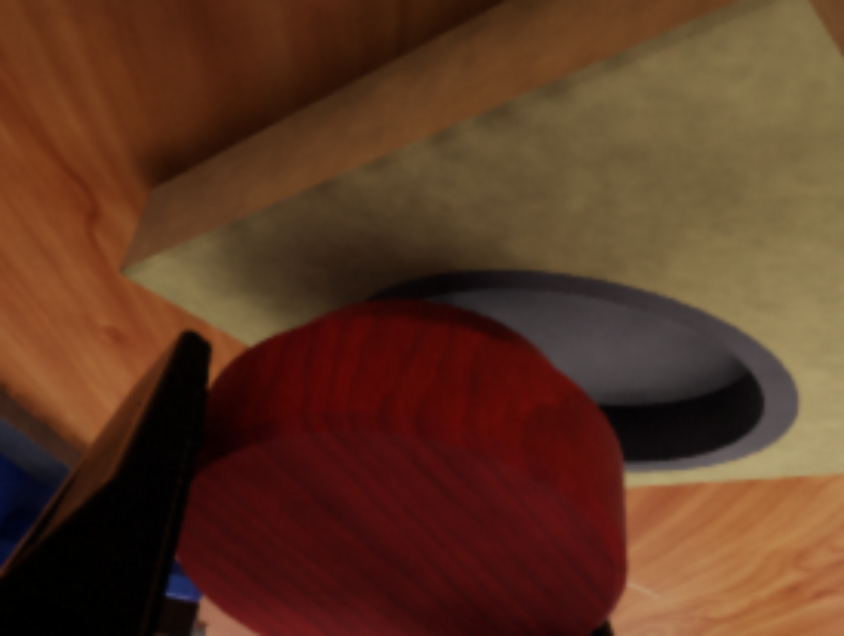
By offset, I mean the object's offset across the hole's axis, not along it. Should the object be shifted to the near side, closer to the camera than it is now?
No

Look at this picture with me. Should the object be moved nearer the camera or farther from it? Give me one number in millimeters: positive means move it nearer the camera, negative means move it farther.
-7.7 mm

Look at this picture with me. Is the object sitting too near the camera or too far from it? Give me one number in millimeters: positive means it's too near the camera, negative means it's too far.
+7.7 mm

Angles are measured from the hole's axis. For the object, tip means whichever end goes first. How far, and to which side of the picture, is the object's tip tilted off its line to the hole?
4° to the left

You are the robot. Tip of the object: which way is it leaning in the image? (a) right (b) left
b

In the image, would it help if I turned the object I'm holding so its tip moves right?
Yes

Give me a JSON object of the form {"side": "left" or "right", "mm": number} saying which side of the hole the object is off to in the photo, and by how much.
{"side": "left", "mm": 20.8}

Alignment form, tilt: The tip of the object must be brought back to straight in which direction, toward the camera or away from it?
The tip must be brought back 20° toward the camera.
